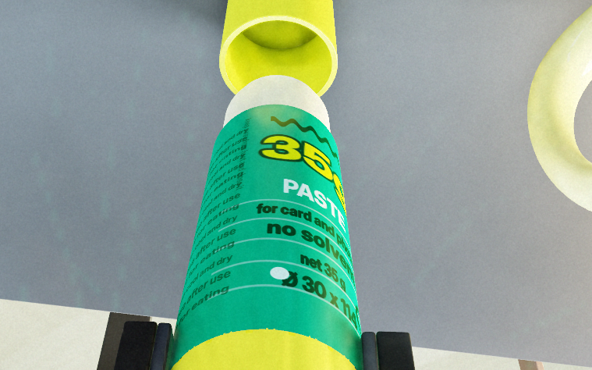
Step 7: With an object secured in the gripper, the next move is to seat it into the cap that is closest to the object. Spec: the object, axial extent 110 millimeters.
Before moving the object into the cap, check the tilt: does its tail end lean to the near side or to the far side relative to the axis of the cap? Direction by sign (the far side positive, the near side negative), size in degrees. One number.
-15
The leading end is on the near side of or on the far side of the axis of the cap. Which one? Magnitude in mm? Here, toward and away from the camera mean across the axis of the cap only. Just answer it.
far side, 12.8 mm
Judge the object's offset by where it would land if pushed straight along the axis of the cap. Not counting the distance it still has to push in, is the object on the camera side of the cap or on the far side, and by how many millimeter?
On the far side, 12.8 mm.
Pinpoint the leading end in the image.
(277, 117)
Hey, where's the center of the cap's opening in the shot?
(278, 65)
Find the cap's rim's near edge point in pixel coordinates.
(279, 20)
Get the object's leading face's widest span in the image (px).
94 px
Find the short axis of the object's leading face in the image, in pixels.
84 px
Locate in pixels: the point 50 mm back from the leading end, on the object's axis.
(272, 227)
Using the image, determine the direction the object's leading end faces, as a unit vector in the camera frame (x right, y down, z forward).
[0.03, -0.44, 0.90]
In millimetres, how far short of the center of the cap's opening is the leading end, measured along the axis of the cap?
5.7 mm
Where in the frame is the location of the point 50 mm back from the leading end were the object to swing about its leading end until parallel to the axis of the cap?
(272, 274)
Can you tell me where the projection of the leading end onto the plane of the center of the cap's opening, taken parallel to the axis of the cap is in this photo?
(277, 103)
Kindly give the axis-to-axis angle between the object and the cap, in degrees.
15°
